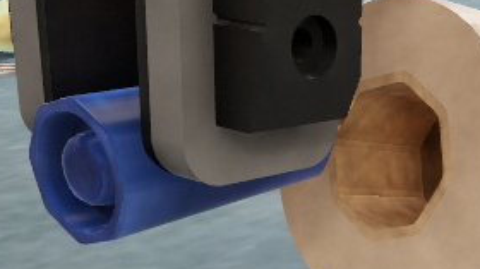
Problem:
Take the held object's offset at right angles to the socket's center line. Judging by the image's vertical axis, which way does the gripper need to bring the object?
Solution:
Down

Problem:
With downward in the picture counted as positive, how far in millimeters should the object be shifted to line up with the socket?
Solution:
+3.0 mm

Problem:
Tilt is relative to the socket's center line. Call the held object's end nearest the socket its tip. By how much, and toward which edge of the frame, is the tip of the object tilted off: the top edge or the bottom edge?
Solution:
14.6° toward the top edge

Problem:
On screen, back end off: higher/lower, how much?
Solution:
Lower, 14.6°

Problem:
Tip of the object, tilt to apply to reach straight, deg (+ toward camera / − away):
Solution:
2.4°

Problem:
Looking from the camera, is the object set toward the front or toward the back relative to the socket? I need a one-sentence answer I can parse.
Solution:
It is set toward the back.
